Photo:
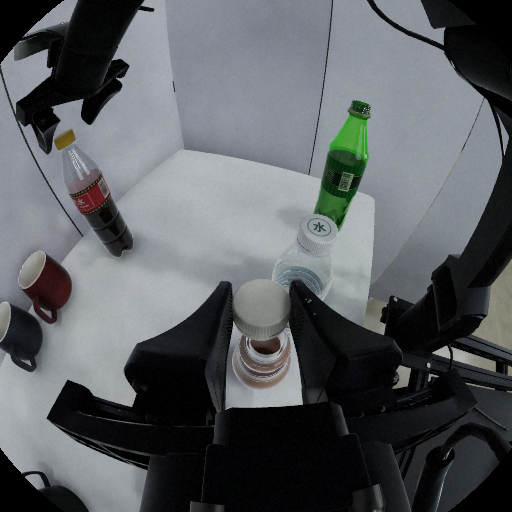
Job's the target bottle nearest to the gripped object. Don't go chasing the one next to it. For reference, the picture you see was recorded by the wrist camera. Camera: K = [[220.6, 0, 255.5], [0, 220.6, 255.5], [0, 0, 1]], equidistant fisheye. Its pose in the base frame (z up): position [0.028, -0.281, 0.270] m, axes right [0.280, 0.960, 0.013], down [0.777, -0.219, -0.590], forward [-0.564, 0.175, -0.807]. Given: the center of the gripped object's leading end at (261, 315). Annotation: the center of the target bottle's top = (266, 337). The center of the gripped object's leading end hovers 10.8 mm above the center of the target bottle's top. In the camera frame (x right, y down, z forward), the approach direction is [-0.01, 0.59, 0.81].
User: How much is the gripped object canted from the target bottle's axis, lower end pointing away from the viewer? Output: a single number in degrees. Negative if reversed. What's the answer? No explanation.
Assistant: -10
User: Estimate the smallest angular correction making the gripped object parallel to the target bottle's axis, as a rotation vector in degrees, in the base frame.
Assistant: [2, 10, 0]
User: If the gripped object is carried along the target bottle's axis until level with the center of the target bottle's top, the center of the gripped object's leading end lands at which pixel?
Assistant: (260, 321)
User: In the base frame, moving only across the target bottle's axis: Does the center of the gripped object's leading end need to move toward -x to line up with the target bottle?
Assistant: no
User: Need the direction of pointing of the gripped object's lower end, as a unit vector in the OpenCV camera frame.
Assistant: [0.00, 0.72, 0.69]
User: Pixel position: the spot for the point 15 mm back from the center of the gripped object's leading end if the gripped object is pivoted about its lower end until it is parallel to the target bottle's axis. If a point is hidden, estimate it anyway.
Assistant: (261, 305)
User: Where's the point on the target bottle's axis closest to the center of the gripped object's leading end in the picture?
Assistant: (267, 332)
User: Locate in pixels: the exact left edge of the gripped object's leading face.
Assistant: (234, 312)
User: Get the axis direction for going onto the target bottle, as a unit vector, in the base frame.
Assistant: [0.00, 0.00, -1.00]
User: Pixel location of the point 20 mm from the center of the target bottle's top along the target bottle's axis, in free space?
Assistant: (269, 327)
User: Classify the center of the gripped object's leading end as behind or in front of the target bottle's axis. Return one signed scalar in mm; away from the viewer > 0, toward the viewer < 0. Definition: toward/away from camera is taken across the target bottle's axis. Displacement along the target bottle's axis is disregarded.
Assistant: 10
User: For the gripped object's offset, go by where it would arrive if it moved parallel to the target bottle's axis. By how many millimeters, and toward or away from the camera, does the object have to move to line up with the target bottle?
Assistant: 10 mm toward the camera.
